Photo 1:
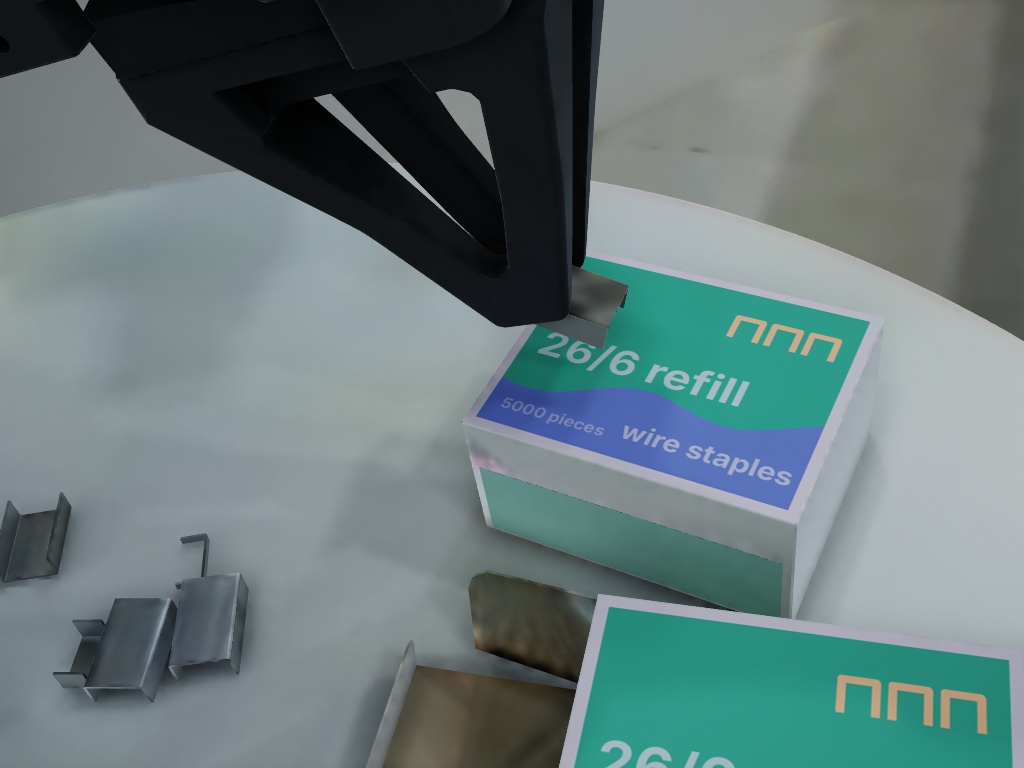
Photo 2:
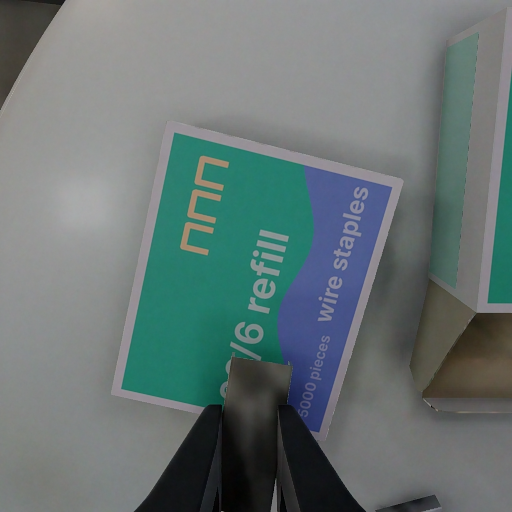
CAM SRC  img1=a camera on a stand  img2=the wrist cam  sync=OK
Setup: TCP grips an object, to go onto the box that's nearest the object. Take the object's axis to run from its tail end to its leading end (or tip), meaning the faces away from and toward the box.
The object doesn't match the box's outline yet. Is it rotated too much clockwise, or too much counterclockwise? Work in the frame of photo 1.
It's rotated too much counterclockwise.
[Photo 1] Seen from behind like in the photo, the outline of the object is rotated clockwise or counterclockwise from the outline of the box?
counterclockwise
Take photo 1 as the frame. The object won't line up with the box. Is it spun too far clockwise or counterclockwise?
It's spun 5° too far counterclockwise.
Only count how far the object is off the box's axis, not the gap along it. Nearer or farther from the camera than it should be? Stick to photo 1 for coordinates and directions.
farther
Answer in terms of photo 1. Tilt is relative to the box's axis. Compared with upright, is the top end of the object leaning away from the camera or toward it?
toward
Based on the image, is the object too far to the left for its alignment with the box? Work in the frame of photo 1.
Yes
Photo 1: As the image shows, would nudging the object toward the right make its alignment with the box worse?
No
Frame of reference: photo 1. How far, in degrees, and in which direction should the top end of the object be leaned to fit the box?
14° to the left
